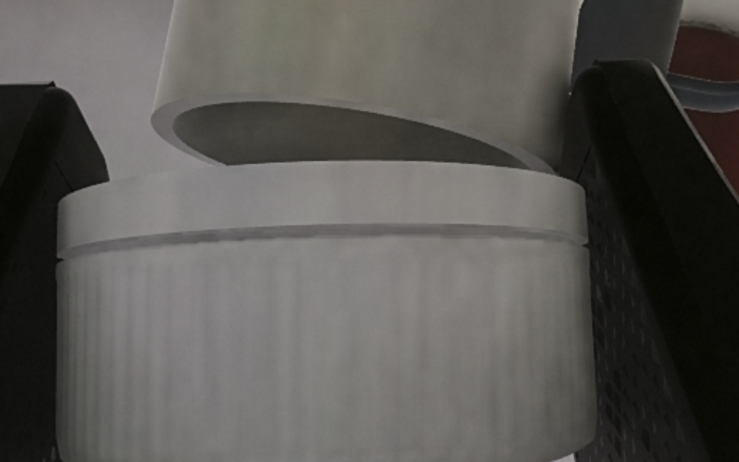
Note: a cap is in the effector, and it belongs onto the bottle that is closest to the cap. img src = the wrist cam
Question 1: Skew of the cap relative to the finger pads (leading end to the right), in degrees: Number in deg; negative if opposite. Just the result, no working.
0
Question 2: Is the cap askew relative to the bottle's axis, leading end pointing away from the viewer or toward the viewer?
toward
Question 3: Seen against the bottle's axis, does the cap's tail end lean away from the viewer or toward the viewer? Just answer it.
away
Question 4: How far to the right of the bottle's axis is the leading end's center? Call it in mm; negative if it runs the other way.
-2
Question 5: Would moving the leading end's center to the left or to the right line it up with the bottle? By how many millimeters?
2 mm right
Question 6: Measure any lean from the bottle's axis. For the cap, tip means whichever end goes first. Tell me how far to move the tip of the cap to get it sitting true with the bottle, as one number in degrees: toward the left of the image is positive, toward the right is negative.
-11°
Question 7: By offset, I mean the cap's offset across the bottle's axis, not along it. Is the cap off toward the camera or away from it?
toward
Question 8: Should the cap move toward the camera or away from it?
away
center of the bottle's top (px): (353, 162)
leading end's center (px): (325, 209)
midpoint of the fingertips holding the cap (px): (327, 160)
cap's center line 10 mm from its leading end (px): (328, 341)
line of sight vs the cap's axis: 82°
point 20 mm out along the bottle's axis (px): (313, 410)
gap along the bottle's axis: 5 mm
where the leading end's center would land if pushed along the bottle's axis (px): (335, 147)
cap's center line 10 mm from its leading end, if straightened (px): (303, 340)
